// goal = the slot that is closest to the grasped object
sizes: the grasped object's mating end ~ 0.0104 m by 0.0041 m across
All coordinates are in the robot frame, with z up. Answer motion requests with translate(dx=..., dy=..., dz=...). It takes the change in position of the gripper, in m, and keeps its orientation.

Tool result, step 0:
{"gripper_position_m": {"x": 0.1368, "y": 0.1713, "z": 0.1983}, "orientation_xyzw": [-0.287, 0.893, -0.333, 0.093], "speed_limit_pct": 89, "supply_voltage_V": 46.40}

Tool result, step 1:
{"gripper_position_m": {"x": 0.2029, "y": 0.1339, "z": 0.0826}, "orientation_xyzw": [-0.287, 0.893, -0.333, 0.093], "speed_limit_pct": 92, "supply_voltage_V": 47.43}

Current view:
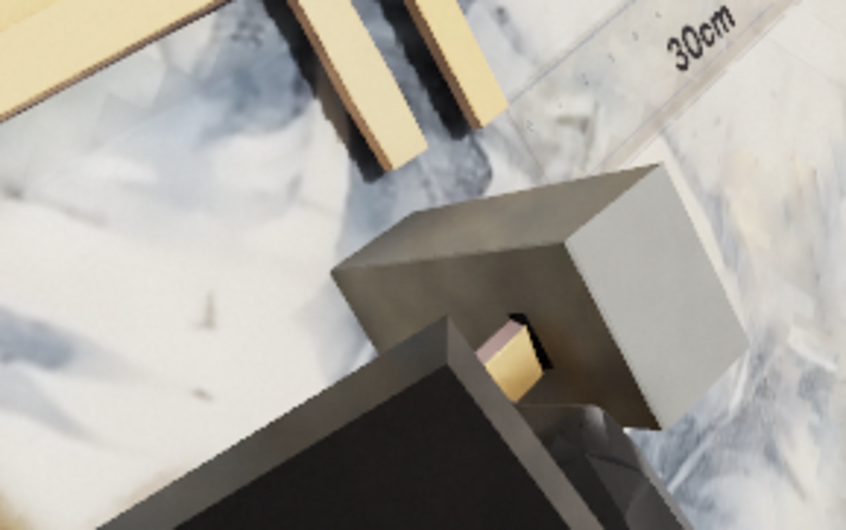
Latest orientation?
[-0.287, 0.893, -0.333, 0.093]
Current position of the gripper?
{"x": 0.2029, "y": 0.1339, "z": 0.0826}
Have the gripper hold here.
translate(dx=0.0000, dy=0.0000, dz=0.0000)
